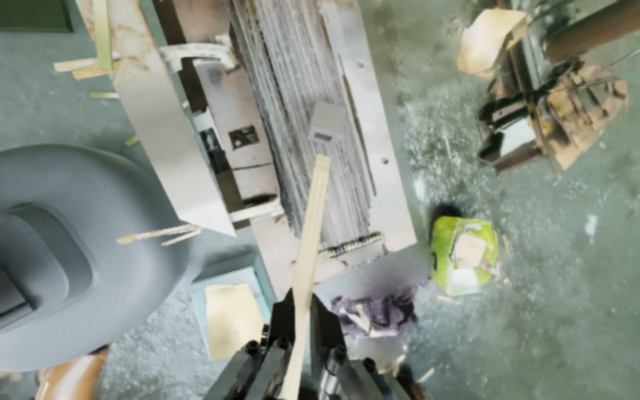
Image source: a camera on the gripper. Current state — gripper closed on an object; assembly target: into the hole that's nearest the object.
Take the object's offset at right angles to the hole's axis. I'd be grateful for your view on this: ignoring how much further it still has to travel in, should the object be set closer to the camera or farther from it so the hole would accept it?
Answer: farther
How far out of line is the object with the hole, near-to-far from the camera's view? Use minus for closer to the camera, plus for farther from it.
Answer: -5.4 mm
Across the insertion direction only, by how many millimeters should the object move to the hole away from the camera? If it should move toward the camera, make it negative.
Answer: +5.4 mm
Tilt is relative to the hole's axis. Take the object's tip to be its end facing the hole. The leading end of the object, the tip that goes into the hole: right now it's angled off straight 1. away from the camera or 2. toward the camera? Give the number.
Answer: 1
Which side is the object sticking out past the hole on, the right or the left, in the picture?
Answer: right
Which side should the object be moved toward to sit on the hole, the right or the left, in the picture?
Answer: left
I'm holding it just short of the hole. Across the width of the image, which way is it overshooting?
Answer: To the right.
